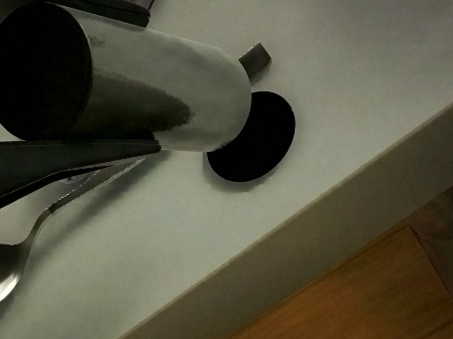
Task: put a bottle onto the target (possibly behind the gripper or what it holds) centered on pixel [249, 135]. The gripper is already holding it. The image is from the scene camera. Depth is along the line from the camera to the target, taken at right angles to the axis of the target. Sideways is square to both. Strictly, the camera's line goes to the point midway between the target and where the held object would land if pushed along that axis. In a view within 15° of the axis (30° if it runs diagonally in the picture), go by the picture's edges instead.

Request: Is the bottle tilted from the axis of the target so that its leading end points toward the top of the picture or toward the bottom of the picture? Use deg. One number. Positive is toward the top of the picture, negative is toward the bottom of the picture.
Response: 16
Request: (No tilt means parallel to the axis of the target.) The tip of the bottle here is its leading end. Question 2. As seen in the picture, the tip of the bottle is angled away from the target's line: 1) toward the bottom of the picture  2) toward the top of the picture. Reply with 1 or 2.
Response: 2
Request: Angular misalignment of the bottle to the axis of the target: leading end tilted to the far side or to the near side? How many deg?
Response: Far side, 20 degrees
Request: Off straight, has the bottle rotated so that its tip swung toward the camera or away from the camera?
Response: Away from the camera
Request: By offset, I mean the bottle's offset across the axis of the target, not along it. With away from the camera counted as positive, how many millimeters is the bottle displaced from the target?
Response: -1.6 mm
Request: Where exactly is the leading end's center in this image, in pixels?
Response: [204, 99]
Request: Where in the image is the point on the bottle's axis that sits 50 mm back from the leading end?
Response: [108, 83]
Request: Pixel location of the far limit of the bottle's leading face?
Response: [166, 71]
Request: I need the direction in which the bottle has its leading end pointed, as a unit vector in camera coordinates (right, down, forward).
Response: [0.49, -0.05, 0.87]
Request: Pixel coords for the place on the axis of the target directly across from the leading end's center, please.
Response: [203, 93]
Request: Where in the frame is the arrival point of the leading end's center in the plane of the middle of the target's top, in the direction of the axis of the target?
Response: [249, 140]
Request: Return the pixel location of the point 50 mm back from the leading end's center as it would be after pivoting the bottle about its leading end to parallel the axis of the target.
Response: [102, 6]
